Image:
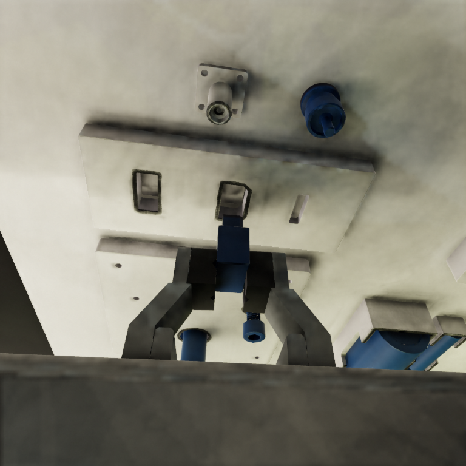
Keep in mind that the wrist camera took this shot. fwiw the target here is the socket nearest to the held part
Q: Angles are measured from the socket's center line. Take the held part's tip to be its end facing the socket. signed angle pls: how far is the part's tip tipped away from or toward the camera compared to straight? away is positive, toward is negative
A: -6°
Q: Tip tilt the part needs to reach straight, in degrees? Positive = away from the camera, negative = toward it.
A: +6°
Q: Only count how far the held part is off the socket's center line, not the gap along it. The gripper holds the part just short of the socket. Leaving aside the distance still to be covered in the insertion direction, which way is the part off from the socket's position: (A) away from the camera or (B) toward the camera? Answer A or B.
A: A
